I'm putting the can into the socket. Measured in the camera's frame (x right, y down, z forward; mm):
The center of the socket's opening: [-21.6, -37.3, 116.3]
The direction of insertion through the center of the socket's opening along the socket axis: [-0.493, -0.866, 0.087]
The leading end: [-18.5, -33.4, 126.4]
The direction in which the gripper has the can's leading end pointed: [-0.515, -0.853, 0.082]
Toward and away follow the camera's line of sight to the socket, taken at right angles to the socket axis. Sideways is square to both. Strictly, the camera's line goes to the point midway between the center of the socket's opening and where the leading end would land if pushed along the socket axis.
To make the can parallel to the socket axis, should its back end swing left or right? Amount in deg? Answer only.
Left, 1 degree
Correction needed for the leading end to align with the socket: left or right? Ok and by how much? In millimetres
Left, 0.7 mm
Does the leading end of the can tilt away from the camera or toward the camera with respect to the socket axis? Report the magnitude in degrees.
0 degrees
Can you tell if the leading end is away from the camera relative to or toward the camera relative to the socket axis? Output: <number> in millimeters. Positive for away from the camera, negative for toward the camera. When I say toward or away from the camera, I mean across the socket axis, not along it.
10.6
